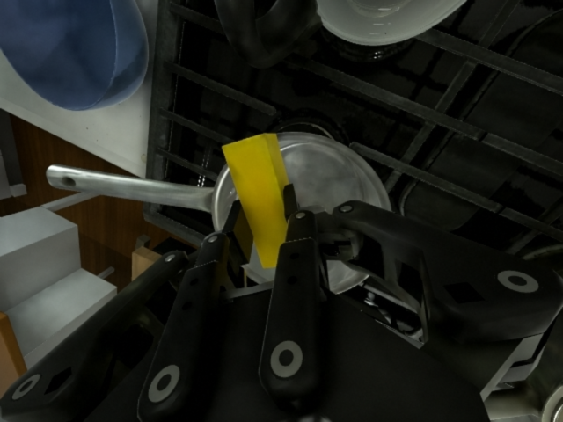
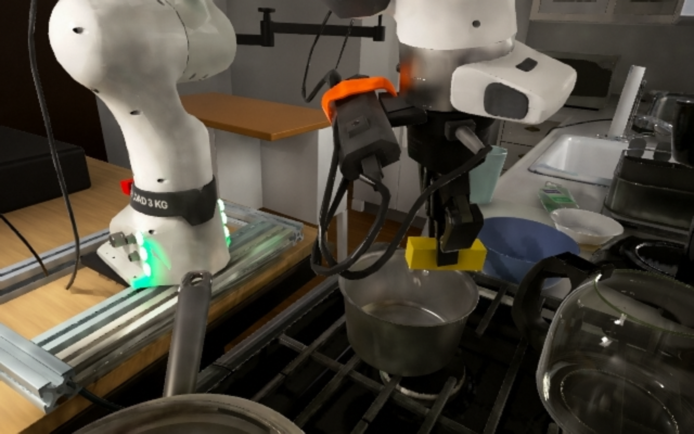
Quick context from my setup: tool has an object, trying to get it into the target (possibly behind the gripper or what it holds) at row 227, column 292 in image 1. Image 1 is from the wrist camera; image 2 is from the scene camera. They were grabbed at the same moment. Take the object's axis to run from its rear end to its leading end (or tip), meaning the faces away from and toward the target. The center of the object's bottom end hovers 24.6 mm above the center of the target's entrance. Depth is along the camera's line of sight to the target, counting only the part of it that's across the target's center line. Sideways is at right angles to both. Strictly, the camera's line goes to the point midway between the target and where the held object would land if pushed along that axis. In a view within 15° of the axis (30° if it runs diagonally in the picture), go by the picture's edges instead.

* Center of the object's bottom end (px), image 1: [274, 196]
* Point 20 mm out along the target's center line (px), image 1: [287, 239]
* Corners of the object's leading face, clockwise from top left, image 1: [239, 143], [275, 132], [305, 244], [272, 249]
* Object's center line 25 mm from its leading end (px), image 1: [263, 208]
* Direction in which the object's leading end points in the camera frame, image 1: [0.21, -0.34, 0.92]
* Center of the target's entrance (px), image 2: [407, 282]
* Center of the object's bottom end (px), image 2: [442, 263]
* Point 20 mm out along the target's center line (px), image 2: [409, 266]
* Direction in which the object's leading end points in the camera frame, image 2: [-0.08, 0.89, 0.44]
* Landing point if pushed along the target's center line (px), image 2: [439, 282]
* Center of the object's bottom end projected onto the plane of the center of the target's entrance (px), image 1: [282, 187]
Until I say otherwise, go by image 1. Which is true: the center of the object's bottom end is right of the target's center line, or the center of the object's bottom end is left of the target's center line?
Left
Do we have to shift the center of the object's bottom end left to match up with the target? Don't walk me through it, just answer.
No
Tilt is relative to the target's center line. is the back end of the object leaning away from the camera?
no
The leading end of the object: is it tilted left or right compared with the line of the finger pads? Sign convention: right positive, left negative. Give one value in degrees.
10.7
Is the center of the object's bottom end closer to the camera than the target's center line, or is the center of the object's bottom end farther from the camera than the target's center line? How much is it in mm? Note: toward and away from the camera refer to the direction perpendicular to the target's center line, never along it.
Closer, 28 mm
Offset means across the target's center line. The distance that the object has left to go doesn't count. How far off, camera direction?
28 mm too close to the camera.
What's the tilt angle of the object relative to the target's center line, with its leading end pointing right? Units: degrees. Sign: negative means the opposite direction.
-0.5
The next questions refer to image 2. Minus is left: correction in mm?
-36 mm
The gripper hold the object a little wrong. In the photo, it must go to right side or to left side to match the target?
Left side
